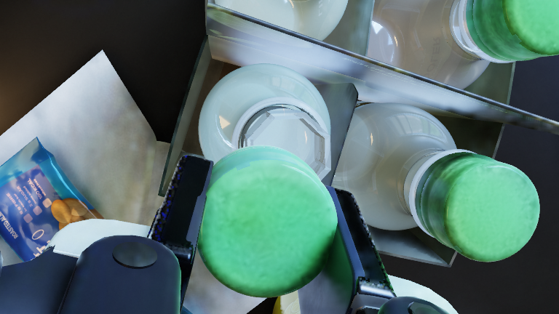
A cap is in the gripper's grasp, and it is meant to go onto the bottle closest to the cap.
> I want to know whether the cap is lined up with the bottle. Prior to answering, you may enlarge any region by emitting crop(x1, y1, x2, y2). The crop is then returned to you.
crop(140, 64, 390, 314)
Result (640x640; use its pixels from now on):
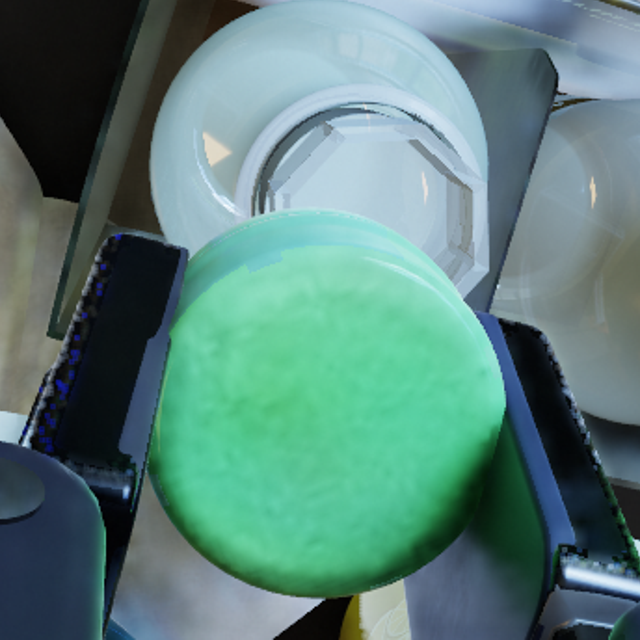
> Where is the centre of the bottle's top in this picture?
(383, 233)
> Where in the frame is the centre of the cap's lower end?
(308, 366)
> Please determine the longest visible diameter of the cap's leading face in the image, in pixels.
322
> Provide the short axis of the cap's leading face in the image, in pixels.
311
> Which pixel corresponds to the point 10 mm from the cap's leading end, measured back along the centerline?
(318, 398)
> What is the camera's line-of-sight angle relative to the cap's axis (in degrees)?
14
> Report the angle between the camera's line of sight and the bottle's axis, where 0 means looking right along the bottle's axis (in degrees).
11
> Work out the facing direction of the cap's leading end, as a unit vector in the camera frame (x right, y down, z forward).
[-0.11, -0.14, 0.98]
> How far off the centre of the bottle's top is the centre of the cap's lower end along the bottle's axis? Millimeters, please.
Can't tell exactly when looking along the axis: probably 12 to 24 mm. A look from the side would settle it.
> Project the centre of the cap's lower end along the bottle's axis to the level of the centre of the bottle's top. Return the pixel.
(297, 330)
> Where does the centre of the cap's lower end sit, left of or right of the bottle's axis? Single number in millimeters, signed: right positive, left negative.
-7.9
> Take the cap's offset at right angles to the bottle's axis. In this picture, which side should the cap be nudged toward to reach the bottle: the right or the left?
It should be nudged toward the right.
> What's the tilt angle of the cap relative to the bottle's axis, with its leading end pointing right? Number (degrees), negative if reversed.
0
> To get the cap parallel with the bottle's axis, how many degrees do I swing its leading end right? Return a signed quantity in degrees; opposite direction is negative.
0
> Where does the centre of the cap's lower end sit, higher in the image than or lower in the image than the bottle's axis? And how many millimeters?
8.8 mm lower
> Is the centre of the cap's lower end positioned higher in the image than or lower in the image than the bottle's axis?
Lower
